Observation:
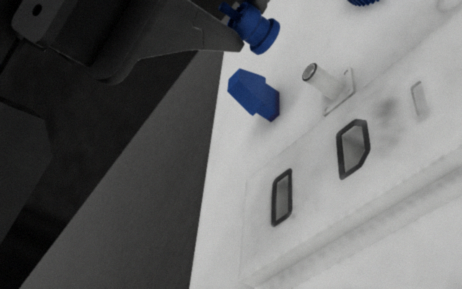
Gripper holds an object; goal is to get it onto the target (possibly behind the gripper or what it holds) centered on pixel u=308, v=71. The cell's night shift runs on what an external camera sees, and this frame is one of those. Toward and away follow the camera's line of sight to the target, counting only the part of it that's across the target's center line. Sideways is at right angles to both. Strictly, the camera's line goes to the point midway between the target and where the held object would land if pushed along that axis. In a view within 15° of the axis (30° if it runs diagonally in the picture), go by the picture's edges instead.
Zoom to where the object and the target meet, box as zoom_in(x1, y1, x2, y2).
zoom_in(180, 0, 380, 200)
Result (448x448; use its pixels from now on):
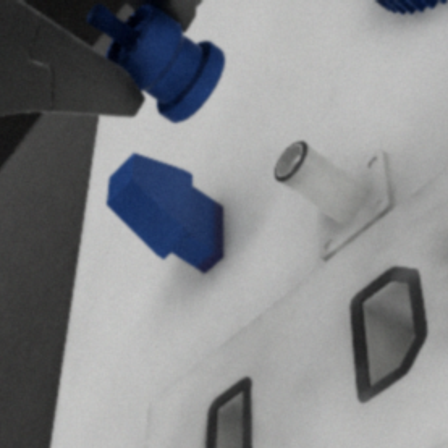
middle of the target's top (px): [289, 160]
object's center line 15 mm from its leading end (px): [127, 36]
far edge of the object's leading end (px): [186, 79]
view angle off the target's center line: 65°
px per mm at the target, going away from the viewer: 2.4
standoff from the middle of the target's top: 25 mm
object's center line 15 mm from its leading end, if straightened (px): [126, 37]
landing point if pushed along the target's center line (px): [308, 165]
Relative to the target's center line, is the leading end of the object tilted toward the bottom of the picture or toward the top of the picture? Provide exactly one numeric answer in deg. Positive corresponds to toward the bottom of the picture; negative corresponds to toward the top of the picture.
0
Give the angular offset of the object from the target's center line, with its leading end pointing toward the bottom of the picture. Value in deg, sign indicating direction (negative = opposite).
0
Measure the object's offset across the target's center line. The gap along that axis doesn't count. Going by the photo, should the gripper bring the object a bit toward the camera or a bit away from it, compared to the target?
A bit away from the camera, 8 mm.
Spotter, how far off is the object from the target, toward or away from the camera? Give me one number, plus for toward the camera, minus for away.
+8 mm
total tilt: 1°
